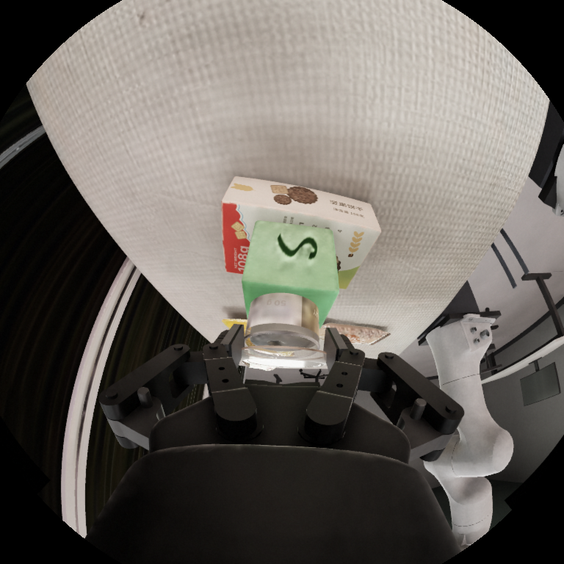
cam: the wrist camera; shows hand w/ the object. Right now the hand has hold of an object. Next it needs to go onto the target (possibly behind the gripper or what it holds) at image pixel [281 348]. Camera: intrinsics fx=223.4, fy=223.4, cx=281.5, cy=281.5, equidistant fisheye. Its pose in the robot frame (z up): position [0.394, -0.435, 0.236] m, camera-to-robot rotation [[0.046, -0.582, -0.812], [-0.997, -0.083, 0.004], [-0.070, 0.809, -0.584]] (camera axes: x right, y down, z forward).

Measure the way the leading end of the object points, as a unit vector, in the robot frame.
[0.16, 0.02, -0.99]
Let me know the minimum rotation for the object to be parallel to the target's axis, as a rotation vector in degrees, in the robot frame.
[-1, 9, 0]
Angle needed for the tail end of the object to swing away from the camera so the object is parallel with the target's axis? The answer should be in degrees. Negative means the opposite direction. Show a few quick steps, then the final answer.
If it were straight, the object would be seen about 73° from end-on
It's seen about 82° from end-on
Its tail end leans 82 - 73 = 9° farther from the camera, so its leading end points closer to the camera
So: -9
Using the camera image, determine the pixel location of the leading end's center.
[284, 353]
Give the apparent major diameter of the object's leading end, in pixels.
87 px
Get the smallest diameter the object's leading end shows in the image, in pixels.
13 px
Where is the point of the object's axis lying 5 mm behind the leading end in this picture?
[284, 360]
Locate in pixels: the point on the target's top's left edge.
[242, 344]
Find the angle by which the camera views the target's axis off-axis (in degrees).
71°
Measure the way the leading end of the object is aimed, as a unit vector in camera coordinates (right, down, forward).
[0.06, -0.89, 0.45]
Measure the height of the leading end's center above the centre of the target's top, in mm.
6.0 mm
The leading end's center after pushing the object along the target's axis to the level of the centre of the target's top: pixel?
[284, 345]
